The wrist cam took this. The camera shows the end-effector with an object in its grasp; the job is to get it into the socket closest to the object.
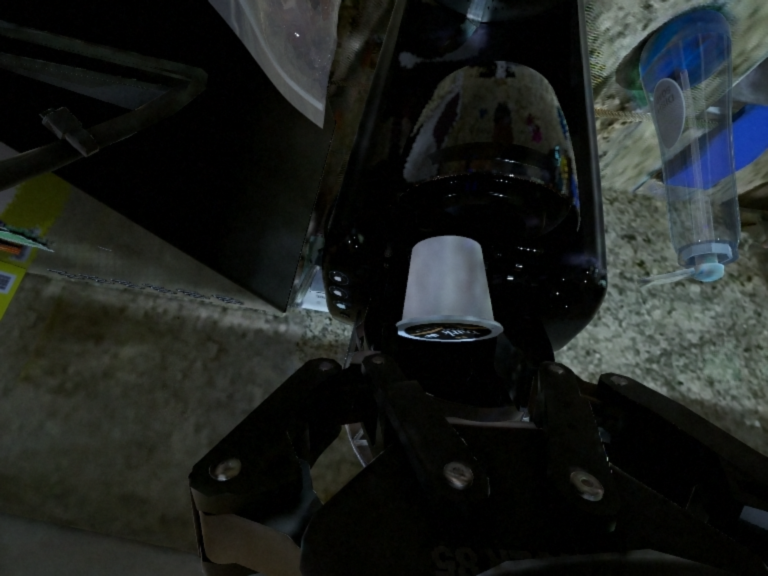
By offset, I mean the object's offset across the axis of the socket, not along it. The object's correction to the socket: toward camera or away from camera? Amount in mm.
Toward camera, 4.2 mm.
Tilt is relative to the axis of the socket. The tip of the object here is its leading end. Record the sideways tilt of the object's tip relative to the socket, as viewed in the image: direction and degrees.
Left, 7°
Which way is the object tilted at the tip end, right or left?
Left
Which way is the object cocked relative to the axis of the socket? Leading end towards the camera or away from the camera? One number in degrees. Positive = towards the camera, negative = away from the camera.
-1
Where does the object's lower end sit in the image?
x=446, y=251
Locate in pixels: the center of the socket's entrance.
x=476, y=228
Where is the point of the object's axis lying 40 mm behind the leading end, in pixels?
x=447, y=326
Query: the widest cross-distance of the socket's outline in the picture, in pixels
94 px
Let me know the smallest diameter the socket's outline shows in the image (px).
44 px
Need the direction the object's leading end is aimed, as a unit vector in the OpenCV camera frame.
[0.05, -0.95, 0.32]
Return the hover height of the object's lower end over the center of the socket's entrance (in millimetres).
12.6 mm
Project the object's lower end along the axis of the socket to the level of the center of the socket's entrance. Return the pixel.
x=448, y=230
